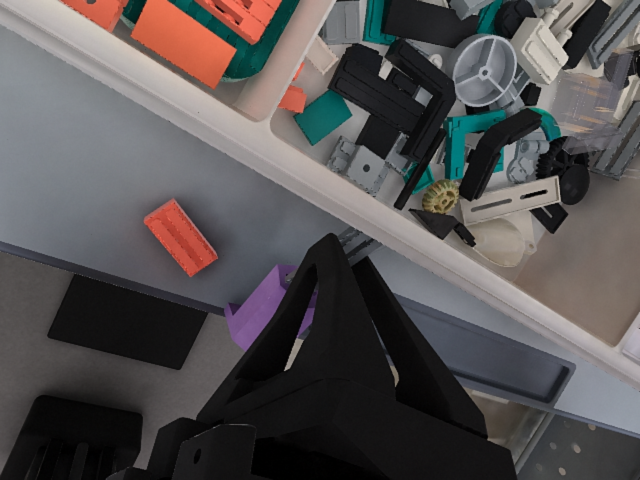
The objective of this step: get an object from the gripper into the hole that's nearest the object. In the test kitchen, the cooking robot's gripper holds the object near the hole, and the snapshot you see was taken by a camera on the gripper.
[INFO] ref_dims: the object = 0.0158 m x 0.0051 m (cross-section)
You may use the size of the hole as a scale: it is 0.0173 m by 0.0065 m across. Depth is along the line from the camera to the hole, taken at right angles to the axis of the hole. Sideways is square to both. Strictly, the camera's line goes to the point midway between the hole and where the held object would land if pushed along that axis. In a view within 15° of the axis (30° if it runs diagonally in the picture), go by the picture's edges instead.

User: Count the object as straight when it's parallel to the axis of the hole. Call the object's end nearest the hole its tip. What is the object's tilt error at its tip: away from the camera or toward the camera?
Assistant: The tip is off by 12° away from the camera.

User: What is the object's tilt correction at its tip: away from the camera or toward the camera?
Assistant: The tip needs 12° toward the camera.
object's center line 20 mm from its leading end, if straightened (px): [327, 255]
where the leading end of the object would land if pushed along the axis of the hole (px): [297, 288]
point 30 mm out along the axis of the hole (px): [343, 239]
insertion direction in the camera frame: [-0.61, 0.70, 0.37]
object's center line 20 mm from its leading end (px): [328, 264]
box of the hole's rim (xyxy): [286, 273, 316, 295]

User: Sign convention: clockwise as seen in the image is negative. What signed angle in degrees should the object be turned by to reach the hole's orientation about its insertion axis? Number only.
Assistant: -10
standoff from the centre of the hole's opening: 1.3 mm

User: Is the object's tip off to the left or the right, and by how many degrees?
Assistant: The left, 9°

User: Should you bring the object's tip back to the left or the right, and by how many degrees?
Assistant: The right, 9°
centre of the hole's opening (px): [301, 285]
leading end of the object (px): [299, 286]
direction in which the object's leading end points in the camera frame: [-0.64, 0.52, 0.56]

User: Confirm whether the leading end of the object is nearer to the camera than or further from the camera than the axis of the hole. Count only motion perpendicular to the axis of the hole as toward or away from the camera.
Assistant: nearer

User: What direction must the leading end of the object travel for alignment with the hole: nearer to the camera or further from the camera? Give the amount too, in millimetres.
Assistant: 4.7 mm further
